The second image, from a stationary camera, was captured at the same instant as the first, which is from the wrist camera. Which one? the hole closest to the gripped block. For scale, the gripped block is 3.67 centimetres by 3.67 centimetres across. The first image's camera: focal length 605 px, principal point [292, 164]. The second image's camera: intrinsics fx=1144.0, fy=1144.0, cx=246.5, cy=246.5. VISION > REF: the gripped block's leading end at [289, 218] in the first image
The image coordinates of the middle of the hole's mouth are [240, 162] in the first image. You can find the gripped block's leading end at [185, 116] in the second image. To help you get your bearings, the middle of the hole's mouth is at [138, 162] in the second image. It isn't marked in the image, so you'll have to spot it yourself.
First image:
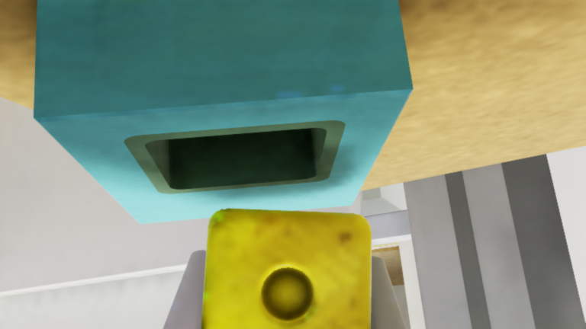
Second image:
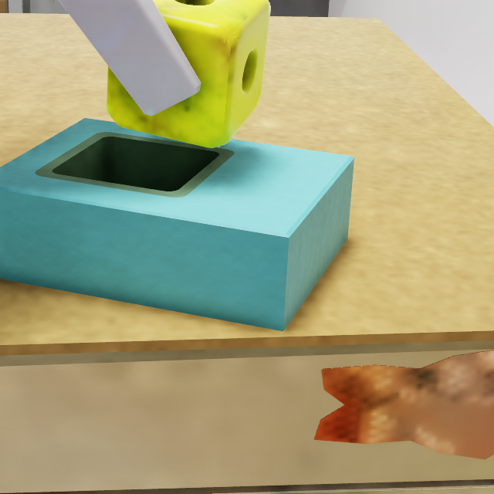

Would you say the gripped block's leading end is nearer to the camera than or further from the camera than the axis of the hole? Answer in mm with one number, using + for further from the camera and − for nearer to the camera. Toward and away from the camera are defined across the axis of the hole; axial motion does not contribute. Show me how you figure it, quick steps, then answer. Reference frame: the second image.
The second image: leading end at [185, 116], hole at [138, 162]
The first image: leading end at [289, 218], hole at [240, 162]
Let g be the gap along the axis, d the offset away from the second image's camera, and s the offset to the right in the second image
s ≈ 13.6 mm
In the second image it looks 13.8 mm out along the axis: 0.95 g + 0.32 d - 0.01 s = 13.8
In the first image it looks 11.2 mm across the axis (right is positive): 0.92 d + 0.4 s = 11.2
Solving: g = 12.6 mm, d = 6.3 mm
So: 6.3
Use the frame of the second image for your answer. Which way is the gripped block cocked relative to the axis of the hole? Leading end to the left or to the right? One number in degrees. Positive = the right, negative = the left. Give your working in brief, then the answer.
Leading end at [185, 116]
30 mm back along its center line: [191, 19]
If it were straight, that would be at [187, 14]
The difference has a component of 4.4 px to the right
At about 3.53 px/mm, that's 4.4 / 3.53 = 1.2 mm
Its rear end leans asin(1.2 / 30) = 2° that way, so its leading end points to the left
So: -2
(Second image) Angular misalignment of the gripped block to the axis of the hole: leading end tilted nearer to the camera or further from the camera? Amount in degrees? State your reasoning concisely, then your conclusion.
Leading end at [185, 116]
30 mm back along its center line: [191, 19]
If it were straight, that would be at [187, 14]
The difference has a component of 3.5 px nearer to the camera
At about 0.73 px/mm, that's 3.5 / 0.73 = 4.8 mm
Its rear end leans asin(4.8 / 30) = 9° that way, so its leading end points further from the camera
So: further, 9 degrees
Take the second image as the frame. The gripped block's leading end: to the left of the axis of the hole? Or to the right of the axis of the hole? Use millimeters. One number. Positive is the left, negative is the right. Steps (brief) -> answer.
Leading end at [185, 116], hole at [138, 162]
Gap along the axis ≈ 12.6 mm
Pushed straight in, it lands at [184, 156]
Its miss has a component of 45.8 px to the right
Scale that way ≈ 3.38 px/mm
Offset = 45.8 / 3.38 = 13.6 mm
So: -13.6
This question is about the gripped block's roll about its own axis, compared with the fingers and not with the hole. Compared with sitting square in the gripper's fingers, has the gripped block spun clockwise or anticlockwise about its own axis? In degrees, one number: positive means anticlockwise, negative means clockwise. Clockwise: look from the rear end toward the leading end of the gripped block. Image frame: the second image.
1
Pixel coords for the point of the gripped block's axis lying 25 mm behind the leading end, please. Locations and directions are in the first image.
[285, 321]
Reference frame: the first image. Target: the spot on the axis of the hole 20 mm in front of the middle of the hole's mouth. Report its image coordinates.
[246, 245]
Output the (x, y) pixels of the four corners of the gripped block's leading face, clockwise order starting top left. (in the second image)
[104, 126], [151, 81], [260, 106], [222, 154]
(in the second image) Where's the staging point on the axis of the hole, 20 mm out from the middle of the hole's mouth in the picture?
[138, 96]
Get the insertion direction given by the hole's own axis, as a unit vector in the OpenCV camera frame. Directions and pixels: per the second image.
[-0.04, 0.92, 0.39]
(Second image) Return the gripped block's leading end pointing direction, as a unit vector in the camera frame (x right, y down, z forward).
[-0.09, 0.84, 0.53]
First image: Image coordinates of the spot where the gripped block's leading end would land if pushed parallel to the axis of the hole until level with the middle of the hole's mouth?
[285, 170]
